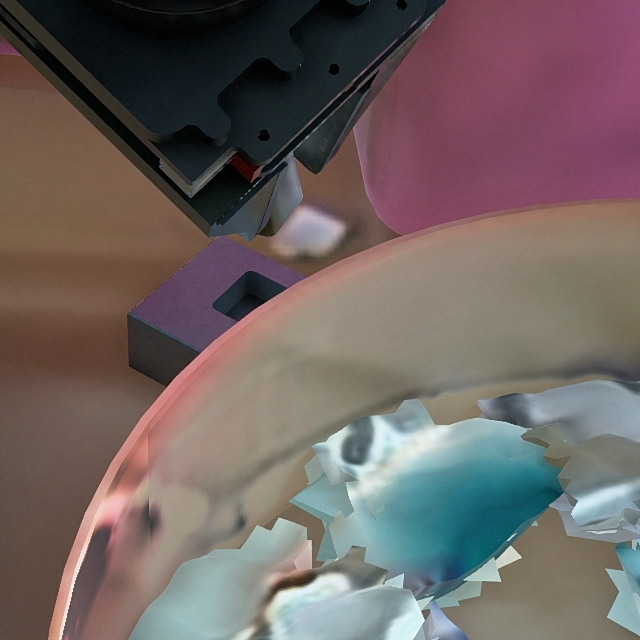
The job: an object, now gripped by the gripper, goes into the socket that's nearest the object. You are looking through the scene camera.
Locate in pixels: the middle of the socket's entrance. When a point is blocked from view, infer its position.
(262, 304)

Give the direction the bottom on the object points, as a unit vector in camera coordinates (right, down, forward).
[0.16, 0.77, 0.62]

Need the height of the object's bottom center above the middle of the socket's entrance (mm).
33.4

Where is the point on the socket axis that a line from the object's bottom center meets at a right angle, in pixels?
(266, 211)

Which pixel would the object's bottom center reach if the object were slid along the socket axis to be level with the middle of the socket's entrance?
(252, 302)

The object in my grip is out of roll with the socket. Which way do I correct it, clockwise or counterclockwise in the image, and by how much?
Clockwise, by 3°.

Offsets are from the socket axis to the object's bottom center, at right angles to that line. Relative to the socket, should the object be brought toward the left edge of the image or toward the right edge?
It should be brought toward the right edge.

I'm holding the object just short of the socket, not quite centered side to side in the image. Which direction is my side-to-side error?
Leftward.

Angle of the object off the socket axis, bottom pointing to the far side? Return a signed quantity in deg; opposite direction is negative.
-4

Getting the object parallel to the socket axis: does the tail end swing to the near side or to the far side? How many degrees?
4 degrees to the near side

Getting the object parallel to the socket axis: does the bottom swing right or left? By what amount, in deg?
13 degrees left
